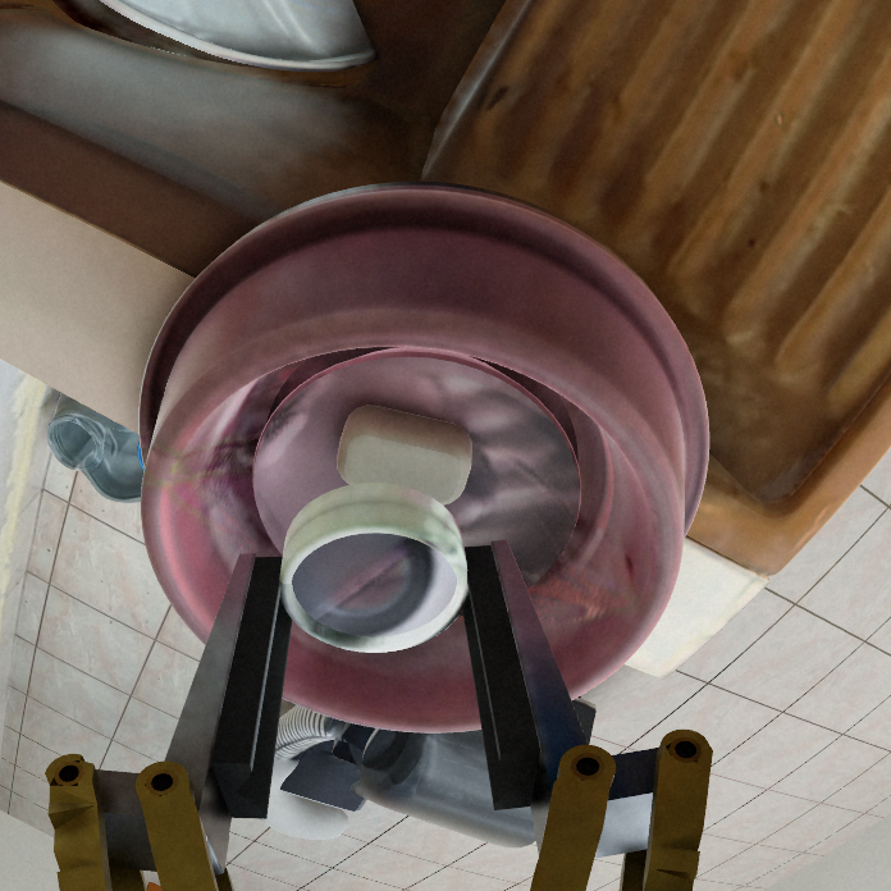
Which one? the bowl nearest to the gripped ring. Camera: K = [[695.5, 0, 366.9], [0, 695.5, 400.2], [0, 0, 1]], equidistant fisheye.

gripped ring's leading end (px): (374, 551)
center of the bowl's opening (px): (404, 580)
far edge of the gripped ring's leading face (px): (365, 610)
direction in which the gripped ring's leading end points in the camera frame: [0.00, -0.51, 0.86]

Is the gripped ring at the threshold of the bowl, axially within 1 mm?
no
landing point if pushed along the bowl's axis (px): (378, 528)
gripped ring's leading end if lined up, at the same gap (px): (401, 603)
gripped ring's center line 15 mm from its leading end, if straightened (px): (366, 589)

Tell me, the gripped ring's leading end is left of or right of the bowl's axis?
left

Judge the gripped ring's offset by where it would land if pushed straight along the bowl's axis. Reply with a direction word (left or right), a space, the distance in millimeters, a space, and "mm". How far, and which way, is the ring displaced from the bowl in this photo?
left 10 mm

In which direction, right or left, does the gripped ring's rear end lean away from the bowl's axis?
right

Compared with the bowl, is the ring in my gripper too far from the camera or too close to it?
It's too close to the camera.

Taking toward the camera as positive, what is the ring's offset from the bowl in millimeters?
18 mm
